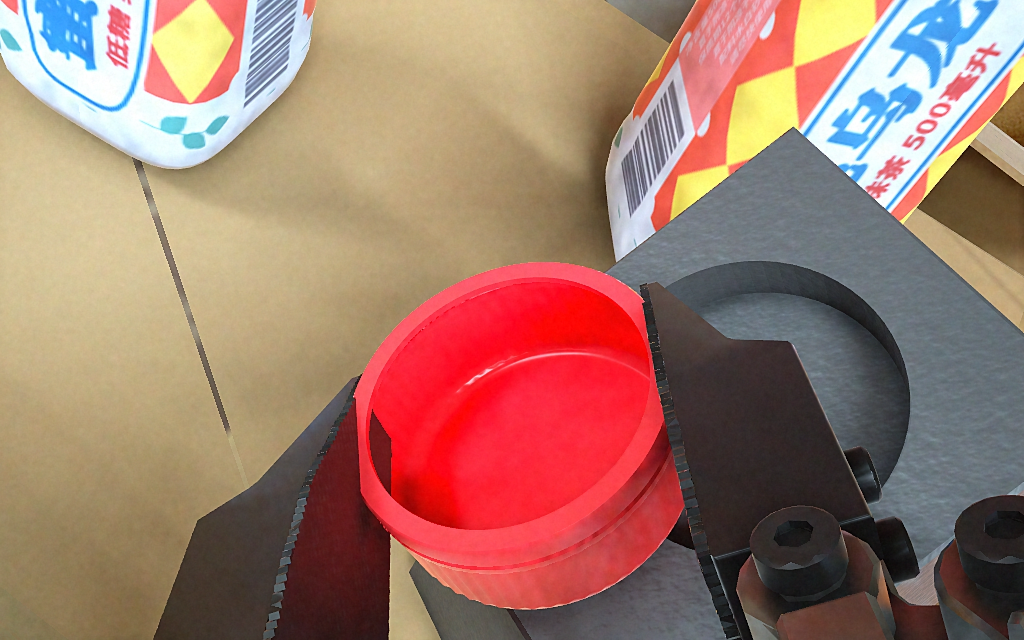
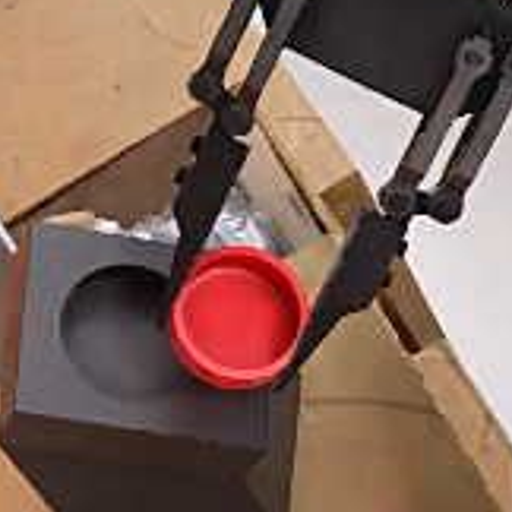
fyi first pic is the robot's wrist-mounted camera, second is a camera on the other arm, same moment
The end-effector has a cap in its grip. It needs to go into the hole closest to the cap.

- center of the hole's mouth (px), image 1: (742, 400)
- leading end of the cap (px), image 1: (547, 470)
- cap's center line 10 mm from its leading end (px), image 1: (523, 429)
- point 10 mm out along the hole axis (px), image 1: (730, 373)
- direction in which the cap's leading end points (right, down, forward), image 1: [0.31, 0.60, 0.74]
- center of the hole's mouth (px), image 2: (131, 331)
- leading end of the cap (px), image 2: (232, 325)
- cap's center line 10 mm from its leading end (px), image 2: (237, 318)
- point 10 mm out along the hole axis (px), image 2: (139, 319)
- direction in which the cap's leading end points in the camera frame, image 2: [-0.05, 0.34, 0.94]
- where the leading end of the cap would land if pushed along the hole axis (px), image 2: (216, 348)
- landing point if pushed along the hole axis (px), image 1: (588, 510)
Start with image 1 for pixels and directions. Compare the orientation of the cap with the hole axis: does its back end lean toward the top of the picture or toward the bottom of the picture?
up
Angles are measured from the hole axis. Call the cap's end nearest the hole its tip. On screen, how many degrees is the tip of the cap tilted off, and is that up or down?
12°, down
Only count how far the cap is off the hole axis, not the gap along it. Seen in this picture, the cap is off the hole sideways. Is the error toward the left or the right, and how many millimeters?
Toward the left, 22.9 mm
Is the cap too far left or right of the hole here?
left
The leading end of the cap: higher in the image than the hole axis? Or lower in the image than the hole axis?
lower
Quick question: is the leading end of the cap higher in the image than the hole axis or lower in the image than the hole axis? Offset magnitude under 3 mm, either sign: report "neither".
lower
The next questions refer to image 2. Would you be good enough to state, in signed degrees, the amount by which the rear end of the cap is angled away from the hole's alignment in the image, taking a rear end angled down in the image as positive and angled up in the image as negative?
+9°
